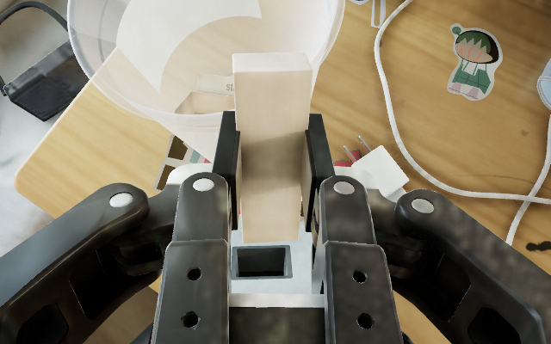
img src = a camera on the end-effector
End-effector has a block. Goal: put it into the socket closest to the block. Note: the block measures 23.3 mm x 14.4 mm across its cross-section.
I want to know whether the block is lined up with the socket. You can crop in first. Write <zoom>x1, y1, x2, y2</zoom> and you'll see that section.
<zoom>100, 34, 410, 344</zoom>
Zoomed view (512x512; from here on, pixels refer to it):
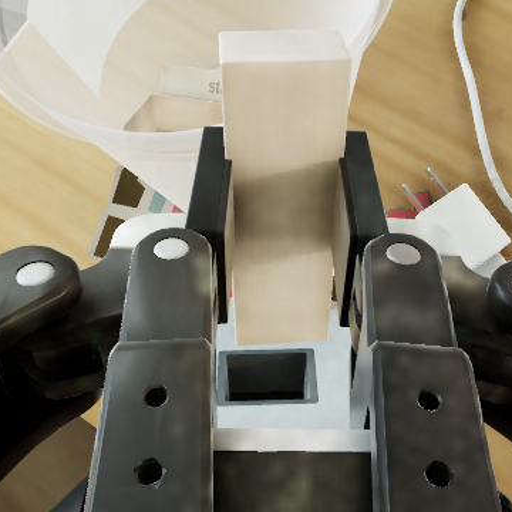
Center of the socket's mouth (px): (267, 376)
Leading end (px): (279, 322)
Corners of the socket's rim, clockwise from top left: (225, 354), (306, 352), (310, 398), (224, 401)
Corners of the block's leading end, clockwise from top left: (233, 305), (319, 300), (328, 341), (235, 347)
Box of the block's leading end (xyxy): [233, 300, 328, 347]
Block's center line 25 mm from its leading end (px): (280, 250)
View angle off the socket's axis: 30.0°
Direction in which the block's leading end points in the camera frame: [-0.02, 0.77, 0.63]
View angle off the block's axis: 41.9°
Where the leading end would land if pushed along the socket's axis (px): (278, 374)
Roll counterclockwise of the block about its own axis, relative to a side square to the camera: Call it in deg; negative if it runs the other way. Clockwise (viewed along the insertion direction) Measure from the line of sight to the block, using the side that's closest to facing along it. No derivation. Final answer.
+6.0
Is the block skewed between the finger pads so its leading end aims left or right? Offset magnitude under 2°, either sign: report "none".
none
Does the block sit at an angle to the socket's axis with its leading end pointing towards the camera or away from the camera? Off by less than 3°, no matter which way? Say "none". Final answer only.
Towards
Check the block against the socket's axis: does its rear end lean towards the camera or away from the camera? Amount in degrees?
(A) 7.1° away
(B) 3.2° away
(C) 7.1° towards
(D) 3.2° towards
A
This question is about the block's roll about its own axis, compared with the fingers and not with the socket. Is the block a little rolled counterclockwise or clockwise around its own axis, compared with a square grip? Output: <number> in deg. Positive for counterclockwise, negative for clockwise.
+5.4
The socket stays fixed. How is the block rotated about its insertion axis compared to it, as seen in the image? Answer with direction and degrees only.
counterclockwise 3.3 degrees
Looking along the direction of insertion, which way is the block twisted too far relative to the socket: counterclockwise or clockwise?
counterclockwise
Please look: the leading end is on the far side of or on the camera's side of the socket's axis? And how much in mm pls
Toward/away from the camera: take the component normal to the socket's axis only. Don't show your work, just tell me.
1 mm to the far side
